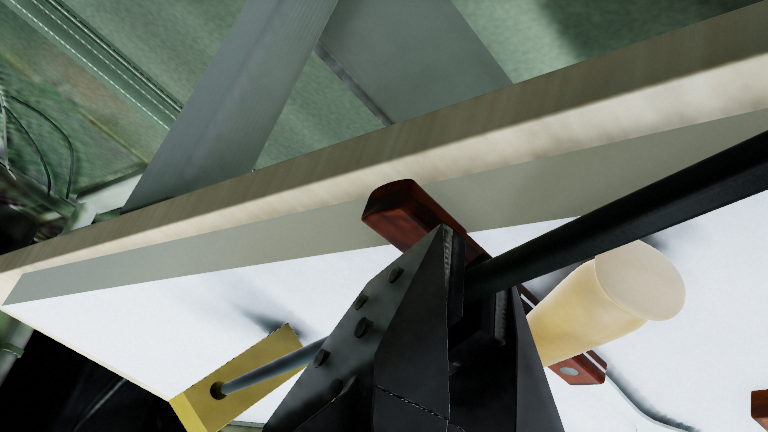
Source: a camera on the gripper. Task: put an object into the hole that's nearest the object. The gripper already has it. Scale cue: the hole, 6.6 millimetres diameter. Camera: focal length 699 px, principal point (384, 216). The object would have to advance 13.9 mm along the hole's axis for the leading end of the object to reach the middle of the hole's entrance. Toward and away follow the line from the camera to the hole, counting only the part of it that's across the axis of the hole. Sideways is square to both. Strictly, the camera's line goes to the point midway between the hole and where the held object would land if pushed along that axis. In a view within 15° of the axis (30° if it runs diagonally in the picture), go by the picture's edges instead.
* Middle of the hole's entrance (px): (219, 390)
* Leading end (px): (225, 389)
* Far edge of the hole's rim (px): (227, 386)
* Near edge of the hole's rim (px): (210, 394)
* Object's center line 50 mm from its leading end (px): (287, 363)
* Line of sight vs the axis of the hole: 17°
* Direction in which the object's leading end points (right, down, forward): [-0.53, 0.34, 0.78]
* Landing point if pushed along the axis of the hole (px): (214, 395)
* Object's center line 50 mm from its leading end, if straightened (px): (275, 363)
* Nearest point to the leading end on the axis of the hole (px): (230, 384)
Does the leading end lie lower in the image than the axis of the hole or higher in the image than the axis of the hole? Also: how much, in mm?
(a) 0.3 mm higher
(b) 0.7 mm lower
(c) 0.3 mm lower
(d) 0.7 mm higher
b
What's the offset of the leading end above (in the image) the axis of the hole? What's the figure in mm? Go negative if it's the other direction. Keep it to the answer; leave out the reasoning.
-0.7
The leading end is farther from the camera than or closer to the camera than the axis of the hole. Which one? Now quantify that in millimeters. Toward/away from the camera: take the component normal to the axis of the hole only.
Closer, 2.2 mm
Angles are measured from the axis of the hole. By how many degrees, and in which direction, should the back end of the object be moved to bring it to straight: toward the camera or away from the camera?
4°, toward the camera
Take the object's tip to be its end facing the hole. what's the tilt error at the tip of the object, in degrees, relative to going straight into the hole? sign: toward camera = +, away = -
+4°
